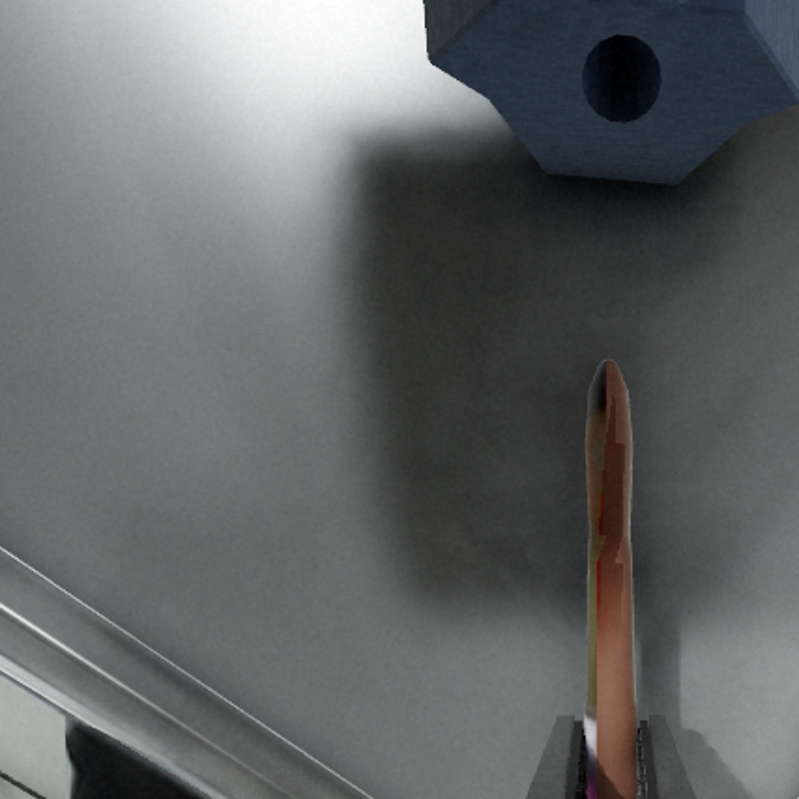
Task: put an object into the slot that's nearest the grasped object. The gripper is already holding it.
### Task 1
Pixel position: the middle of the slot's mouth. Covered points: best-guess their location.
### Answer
(621, 84)
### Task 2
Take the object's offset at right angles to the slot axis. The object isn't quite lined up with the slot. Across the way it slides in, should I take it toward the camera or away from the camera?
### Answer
toward
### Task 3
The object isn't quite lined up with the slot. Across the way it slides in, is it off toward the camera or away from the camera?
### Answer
away
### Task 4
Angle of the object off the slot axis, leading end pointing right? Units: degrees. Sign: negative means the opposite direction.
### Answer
-1
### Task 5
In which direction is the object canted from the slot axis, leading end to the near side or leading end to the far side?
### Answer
Far side
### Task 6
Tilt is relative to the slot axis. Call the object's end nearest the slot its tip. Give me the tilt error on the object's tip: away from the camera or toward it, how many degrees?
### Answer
Away from the camera, 4°
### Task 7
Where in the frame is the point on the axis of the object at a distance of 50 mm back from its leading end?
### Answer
(610, 614)
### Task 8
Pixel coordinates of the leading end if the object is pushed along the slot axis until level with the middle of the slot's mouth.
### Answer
(609, 109)
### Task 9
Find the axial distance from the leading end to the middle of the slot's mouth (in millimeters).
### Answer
39.1 mm
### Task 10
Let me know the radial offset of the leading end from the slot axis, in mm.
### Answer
11.7 mm
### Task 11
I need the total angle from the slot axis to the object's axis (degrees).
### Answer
4°
